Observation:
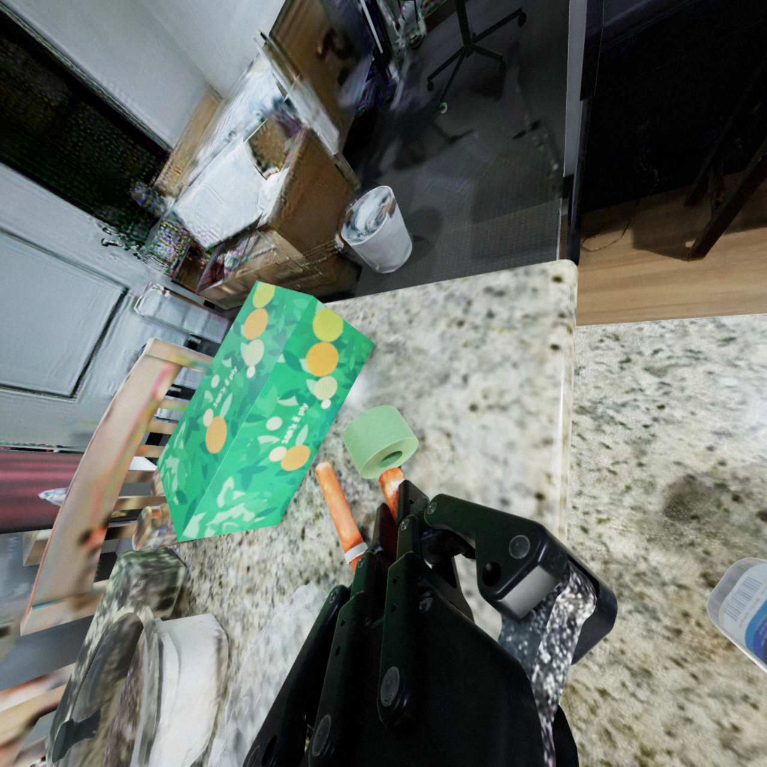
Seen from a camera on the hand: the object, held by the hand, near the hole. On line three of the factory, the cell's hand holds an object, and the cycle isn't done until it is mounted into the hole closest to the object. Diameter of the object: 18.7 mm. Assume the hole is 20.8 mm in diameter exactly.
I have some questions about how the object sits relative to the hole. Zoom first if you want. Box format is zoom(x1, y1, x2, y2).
zoom(330, 430, 430, 530)
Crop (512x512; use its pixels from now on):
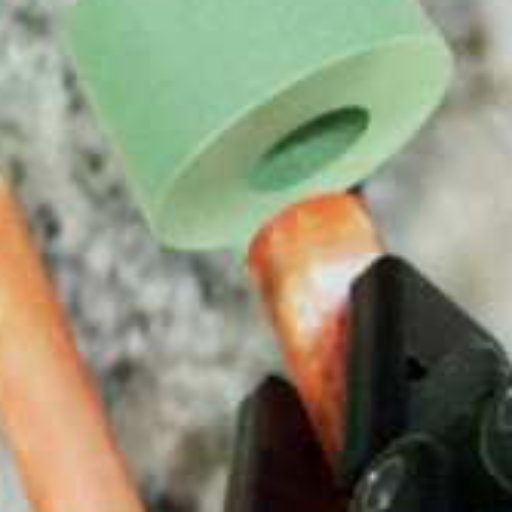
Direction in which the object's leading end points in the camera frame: [-0.37, -0.55, 0.75]
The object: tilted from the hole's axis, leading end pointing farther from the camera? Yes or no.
Yes
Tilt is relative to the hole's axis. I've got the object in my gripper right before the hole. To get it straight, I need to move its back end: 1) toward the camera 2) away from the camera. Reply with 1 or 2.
2
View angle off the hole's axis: 70°
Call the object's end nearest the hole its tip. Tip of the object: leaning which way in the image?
Right
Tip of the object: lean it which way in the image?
Left
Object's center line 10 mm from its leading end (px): [336, 300]
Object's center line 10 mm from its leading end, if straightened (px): [343, 304]
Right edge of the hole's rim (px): [369, 112]
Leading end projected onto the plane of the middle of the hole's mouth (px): [268, 166]
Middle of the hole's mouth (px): [309, 150]
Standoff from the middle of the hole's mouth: 11.8 mm
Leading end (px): [307, 238]
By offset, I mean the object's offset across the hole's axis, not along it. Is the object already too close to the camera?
Yes
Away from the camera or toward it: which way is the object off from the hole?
toward
